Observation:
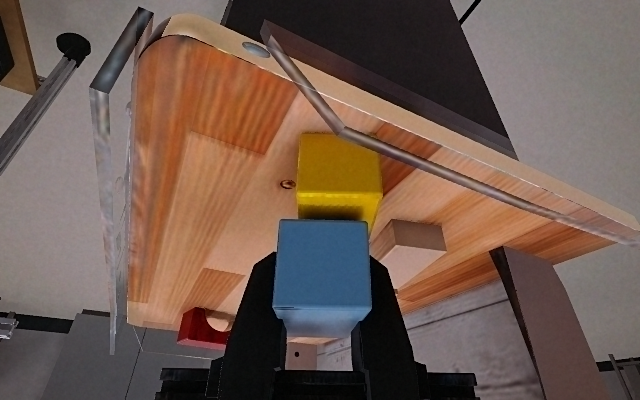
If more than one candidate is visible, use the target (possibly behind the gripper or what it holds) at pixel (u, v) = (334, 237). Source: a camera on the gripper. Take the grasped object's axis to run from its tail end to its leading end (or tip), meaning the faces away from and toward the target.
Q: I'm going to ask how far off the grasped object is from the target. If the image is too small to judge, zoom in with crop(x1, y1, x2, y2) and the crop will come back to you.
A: crop(210, 160, 410, 360)
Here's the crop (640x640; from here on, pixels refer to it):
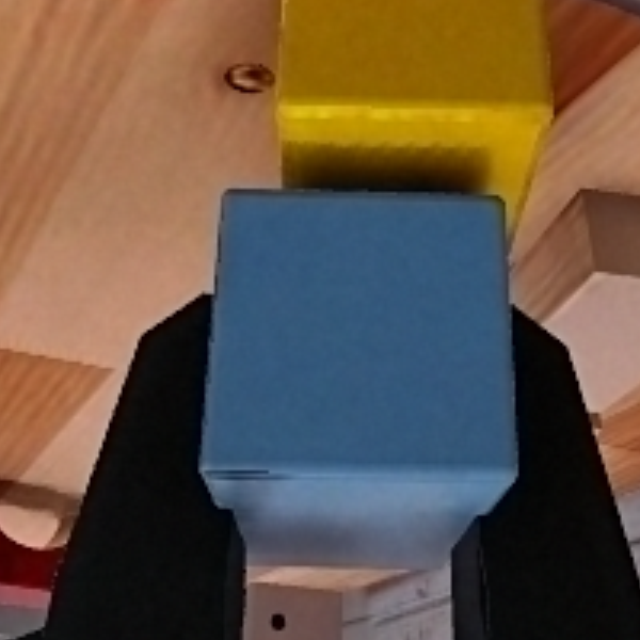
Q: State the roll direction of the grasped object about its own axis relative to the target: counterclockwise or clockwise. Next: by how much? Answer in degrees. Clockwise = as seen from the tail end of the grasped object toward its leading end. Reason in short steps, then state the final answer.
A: Across its leading end, its midline runs from (239, 291) to (469, 296)
Matched to the target, that would run from (239, 292) to (469, 296)
So it's rolled about 1° clockwise
So: 1° clockwise
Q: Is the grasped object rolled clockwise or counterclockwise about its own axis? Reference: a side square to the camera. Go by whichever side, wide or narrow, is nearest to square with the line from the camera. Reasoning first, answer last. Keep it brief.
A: Across its leading end, its midline runs from (239, 291) to (469, 296)
Square to the camera, that would run from (240, 292) to (469, 295)
So it's rolled about 2° clockwise
So: Clockwise
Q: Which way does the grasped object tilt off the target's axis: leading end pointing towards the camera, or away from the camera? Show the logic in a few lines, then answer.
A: If it were straight, the grasped object would be seen about 65° from end-on
It's seen about 69° from end-on
Its tail end leans 69 - 65 = 4° away from the camera, so its leading end points towards the camera
So: Towards
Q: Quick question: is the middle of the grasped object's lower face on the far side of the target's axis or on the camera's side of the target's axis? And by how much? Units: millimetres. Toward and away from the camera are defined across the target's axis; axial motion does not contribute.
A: 5.1 mm to the far side
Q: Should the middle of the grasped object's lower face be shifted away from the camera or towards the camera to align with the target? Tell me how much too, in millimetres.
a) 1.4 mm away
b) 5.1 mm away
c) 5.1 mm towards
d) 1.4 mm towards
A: c
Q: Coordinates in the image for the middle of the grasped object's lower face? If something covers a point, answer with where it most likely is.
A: (354, 294)
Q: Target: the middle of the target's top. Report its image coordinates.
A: (399, 248)
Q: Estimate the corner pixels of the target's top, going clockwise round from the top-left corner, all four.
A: (272, 107), (560, 114), (486, 344), (290, 340)
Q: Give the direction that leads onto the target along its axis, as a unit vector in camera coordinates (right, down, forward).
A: [0.02, -0.83, 0.56]
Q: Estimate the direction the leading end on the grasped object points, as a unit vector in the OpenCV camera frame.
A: [0.01, -0.87, 0.50]
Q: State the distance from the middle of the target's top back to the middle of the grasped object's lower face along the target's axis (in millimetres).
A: 3.8
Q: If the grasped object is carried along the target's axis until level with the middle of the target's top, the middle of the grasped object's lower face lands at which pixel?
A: (355, 266)
